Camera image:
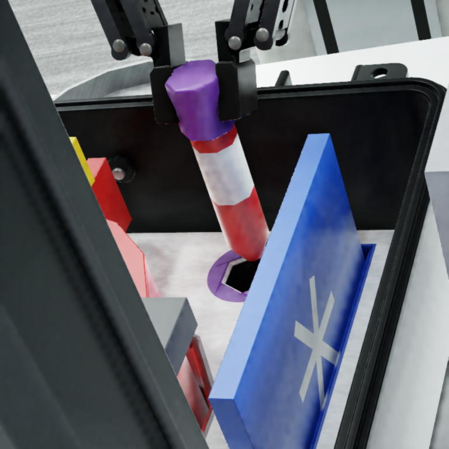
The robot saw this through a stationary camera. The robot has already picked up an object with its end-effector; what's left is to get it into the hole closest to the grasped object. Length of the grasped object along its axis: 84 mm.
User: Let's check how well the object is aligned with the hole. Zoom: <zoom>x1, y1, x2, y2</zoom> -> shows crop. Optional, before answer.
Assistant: <zoom>90, 130, 310, 350</zoom>
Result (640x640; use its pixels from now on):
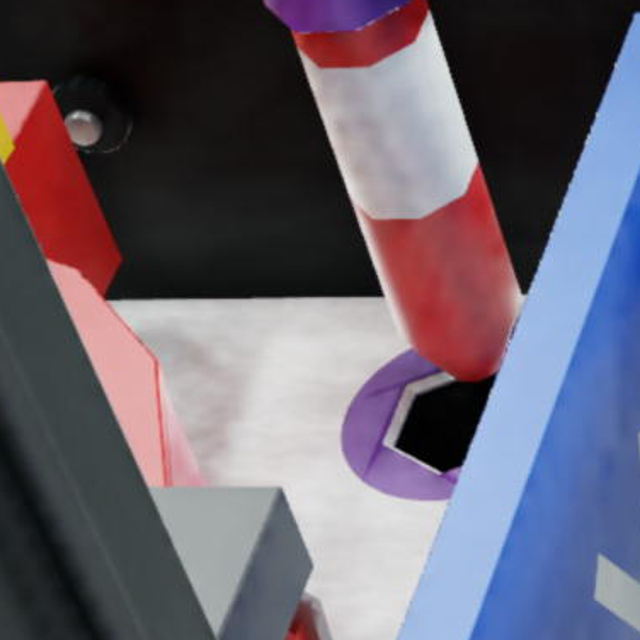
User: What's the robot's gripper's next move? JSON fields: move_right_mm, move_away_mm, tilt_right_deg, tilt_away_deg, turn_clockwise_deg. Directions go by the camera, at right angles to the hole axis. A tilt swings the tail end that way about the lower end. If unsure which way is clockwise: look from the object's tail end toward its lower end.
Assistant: {"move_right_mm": -3.8, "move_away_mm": -4.4, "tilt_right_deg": -1, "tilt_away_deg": 0, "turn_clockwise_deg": 0}
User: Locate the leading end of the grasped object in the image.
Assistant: (476, 365)
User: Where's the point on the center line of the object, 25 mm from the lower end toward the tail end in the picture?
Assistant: (428, 221)
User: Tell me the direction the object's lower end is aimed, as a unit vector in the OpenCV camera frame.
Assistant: [0.26, 0.75, 0.61]
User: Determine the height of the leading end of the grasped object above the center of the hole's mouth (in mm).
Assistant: 2.9
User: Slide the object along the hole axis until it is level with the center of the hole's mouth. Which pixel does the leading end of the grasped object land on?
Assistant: (482, 381)
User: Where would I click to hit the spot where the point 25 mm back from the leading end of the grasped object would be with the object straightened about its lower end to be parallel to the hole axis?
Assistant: (426, 221)
